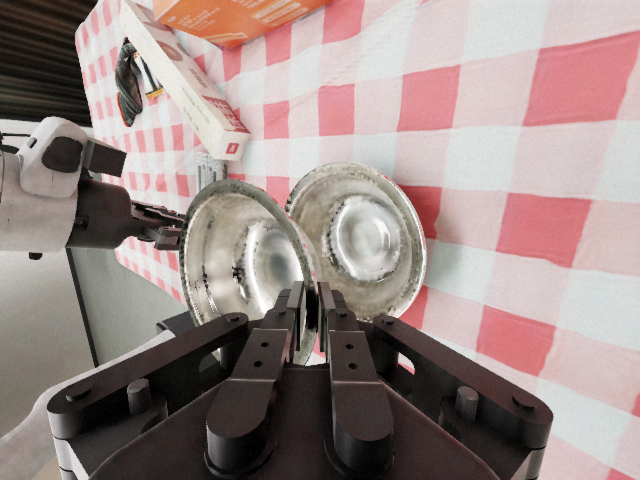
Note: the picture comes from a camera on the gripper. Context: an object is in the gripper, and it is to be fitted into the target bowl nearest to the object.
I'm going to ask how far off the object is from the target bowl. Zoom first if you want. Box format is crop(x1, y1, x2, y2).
crop(140, 80, 440, 380)
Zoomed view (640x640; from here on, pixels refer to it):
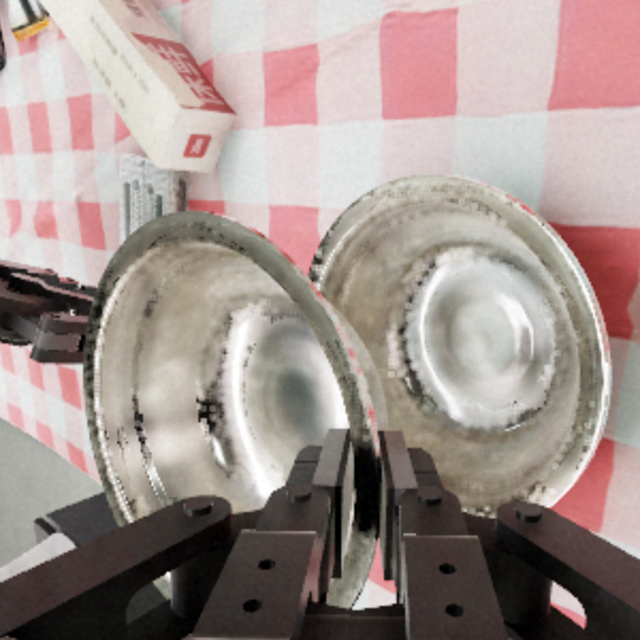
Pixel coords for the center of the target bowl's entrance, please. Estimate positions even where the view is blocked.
(425, 359)
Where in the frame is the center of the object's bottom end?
(300, 404)
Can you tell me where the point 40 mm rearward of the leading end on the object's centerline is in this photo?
(209, 433)
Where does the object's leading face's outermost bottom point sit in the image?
(332, 499)
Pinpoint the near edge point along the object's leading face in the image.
(373, 376)
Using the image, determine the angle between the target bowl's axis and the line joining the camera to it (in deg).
38.1°
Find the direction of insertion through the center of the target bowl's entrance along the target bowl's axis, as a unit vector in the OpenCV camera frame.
[0.63, -0.19, 0.75]
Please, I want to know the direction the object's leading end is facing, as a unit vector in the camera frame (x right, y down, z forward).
[0.58, -0.14, 0.80]
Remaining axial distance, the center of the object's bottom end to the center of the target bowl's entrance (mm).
36 mm
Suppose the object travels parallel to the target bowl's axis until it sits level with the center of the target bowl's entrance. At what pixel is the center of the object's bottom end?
(365, 379)
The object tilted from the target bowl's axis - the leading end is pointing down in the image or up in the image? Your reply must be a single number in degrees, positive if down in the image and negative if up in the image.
+1.6
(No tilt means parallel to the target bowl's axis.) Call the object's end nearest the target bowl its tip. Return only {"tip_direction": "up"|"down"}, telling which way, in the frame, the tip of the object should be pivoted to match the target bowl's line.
{"tip_direction": "up"}
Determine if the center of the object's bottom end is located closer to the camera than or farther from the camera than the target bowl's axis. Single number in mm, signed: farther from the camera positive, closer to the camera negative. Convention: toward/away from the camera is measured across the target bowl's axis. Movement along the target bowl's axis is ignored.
+33
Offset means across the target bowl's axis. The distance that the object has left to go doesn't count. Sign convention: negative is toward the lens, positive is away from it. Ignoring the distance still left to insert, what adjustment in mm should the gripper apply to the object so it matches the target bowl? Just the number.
-33
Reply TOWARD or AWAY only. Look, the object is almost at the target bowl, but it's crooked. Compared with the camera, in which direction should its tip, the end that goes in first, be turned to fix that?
TOWARD
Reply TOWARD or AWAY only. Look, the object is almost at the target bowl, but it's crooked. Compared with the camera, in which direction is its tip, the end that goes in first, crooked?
AWAY
